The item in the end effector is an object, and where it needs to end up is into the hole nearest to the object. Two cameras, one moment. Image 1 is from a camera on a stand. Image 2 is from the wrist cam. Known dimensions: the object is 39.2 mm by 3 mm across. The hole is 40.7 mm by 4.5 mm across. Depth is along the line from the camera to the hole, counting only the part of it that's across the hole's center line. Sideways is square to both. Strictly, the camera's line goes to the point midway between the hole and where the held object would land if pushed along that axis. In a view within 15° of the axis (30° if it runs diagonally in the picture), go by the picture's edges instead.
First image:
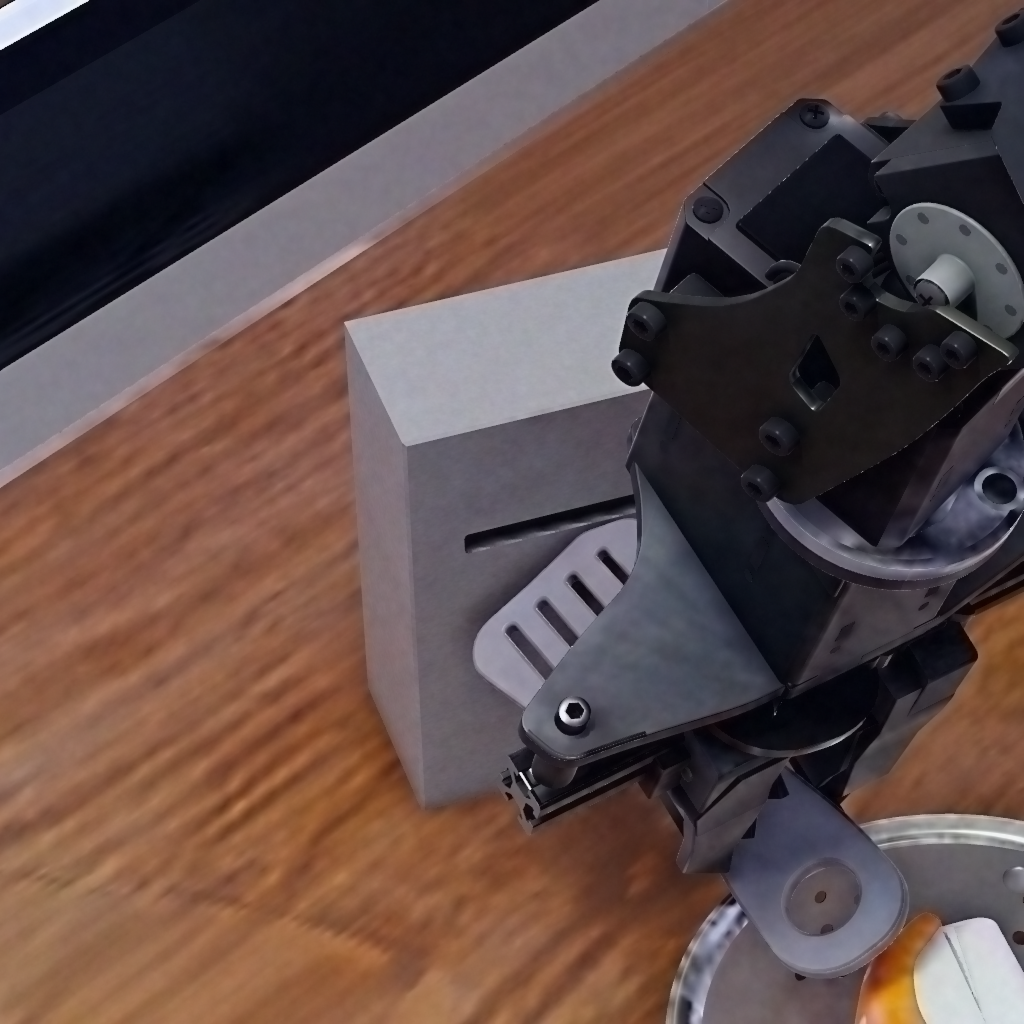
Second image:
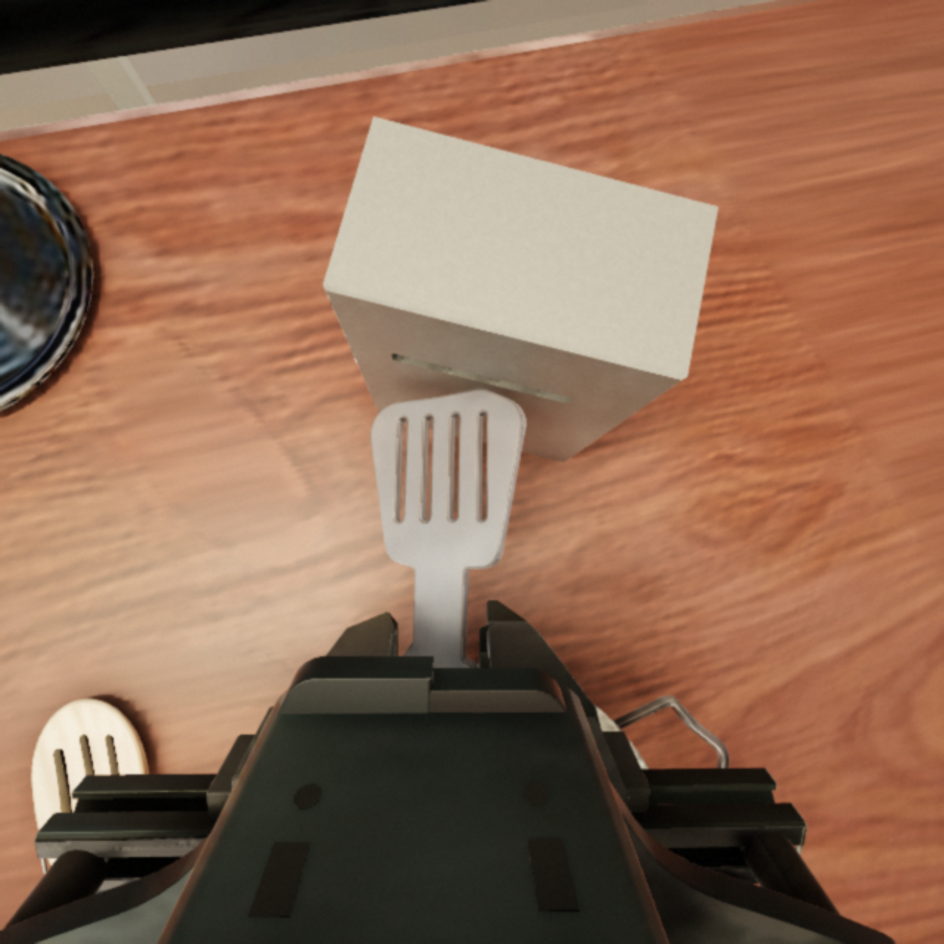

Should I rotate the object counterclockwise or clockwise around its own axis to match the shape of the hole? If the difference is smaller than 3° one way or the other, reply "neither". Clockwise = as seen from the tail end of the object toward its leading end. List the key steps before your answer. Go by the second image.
Across its leading end, its midline runs from (395, 398) to (498, 388)
Matched to the hole, that would run from (387, 391) to (501, 395)
So it's rolled about 26° counterclockwise
Final answer: clockwise

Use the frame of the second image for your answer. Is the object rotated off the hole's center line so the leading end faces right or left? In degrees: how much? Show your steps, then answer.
Leading end at (444, 393)
50 mm back along its center line: (439, 611)
If it were straight, that would be at (390, 605)
The difference has a component of 48.4 px right
At about 4.51 px/mm, that's 48.4 / 4.51 = 10.7 mm
Its tail end leans asin(10.7 / 50) = 12° that way, so its leading end points left
Final answer: left, 12°

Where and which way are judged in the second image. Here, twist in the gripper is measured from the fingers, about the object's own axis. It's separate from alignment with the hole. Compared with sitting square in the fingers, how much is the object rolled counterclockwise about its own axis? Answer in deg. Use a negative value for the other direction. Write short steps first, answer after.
Across its leading end, its midline runs from (395, 398) to (498, 388)
Square in the fingers, that would run from (387, 391) to (501, 395)
So it's rolled about 25° counterclockwise
Final answer: 25

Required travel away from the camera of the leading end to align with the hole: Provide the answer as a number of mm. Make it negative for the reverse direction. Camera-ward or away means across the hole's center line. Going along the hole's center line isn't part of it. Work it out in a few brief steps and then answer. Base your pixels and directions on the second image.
The second image: leading end at (444, 393), hole at (481, 378)
The first image: leading end at (540, 573), hole at (575, 517)
Let g be the gap along the axis, d the offset away from the second image's camera, and s the offset to the right in the second image
s ≈ -7.3 mm
In the second image it looks 5.3 mm out along the axis: 0.95 g + 0.32 d + 0.01 s = 5.3
In the first image it looks 5.7 mm out along the axis: 0.72 g + 0.64 d + 0.25 s = 5.7
Solving: g = 2.7 mm, d = 8.7 mm
Final answer: -8.7

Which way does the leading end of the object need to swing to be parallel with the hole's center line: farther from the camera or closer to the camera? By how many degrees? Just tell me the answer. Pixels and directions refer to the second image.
0°
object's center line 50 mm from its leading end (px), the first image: (698, 753)
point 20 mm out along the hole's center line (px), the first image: (614, 593)
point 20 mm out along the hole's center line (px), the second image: (460, 465)
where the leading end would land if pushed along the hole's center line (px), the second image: (447, 382)
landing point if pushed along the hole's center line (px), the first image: (534, 562)

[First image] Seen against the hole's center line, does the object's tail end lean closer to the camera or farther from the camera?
farther

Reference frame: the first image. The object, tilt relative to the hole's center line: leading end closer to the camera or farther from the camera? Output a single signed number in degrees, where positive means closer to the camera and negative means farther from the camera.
5
